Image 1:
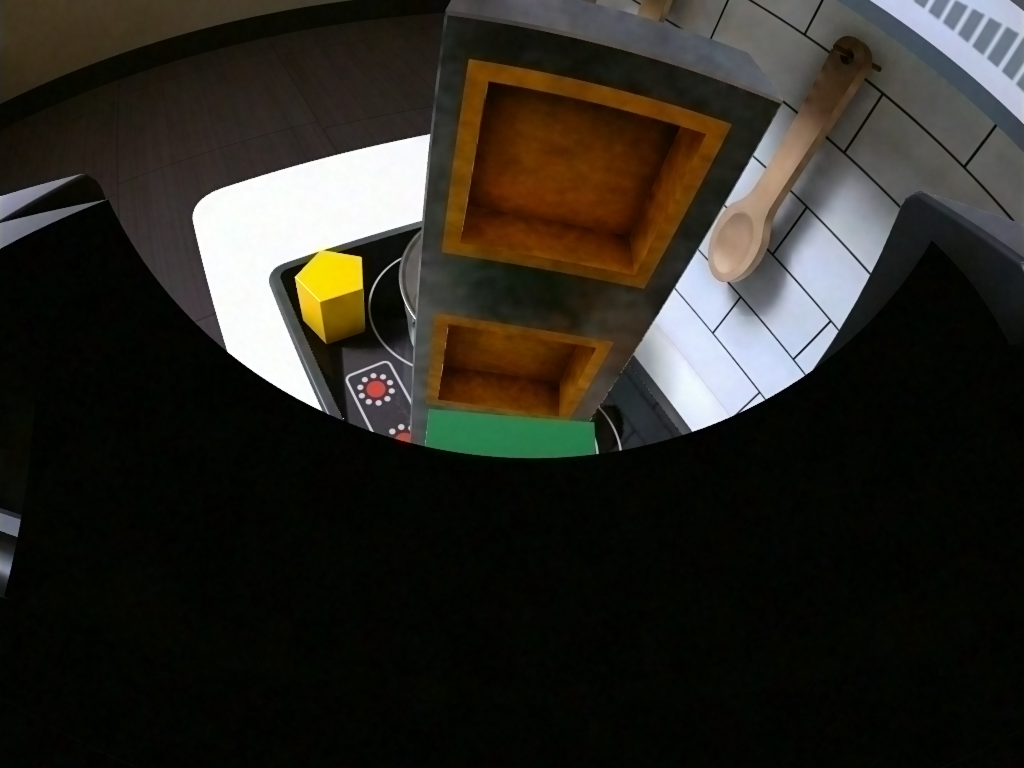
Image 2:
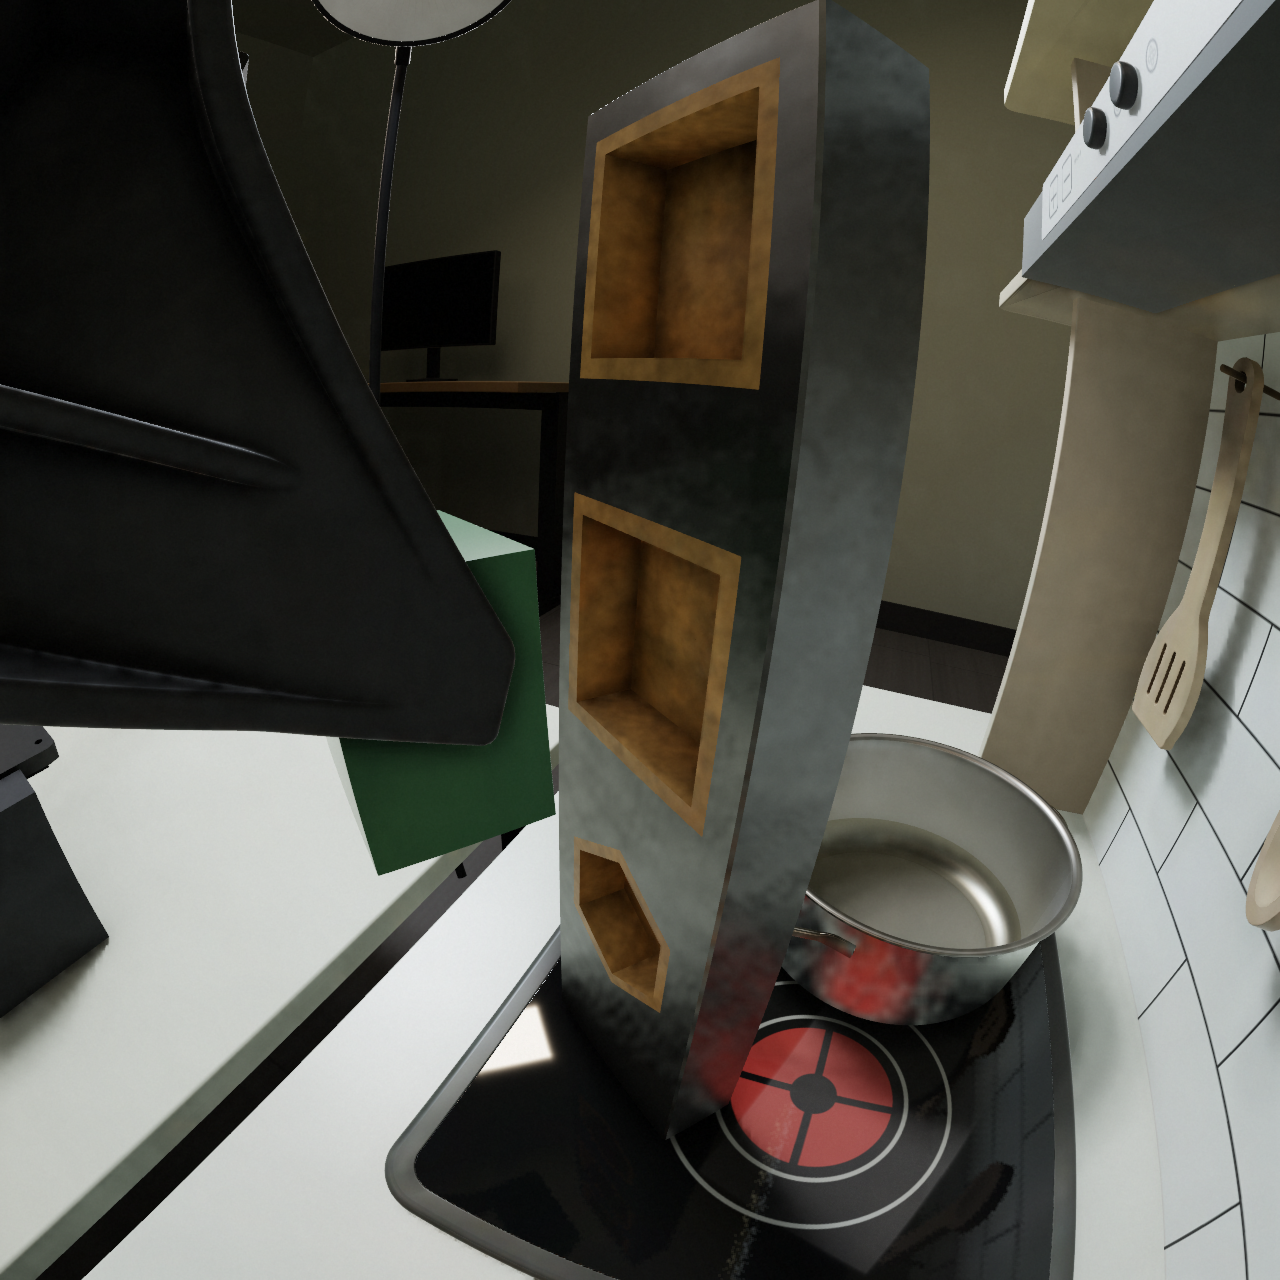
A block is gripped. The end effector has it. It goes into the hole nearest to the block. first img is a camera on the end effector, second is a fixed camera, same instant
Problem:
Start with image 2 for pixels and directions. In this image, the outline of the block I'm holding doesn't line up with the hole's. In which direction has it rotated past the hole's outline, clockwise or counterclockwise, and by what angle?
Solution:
Counterclockwise, 3.7°.
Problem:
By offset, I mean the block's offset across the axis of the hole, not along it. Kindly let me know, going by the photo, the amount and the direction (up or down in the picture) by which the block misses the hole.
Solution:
Up, 5 mm
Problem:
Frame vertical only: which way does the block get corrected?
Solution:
Toward the bottom
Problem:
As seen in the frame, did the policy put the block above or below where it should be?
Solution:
Above
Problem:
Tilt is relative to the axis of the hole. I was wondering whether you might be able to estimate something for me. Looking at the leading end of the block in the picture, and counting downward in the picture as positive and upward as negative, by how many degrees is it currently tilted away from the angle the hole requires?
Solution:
-3.4°
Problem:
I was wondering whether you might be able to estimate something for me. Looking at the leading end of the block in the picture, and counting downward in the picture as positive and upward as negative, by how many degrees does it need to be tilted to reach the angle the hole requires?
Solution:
+3.4°
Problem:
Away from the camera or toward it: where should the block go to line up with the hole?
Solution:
Away from it
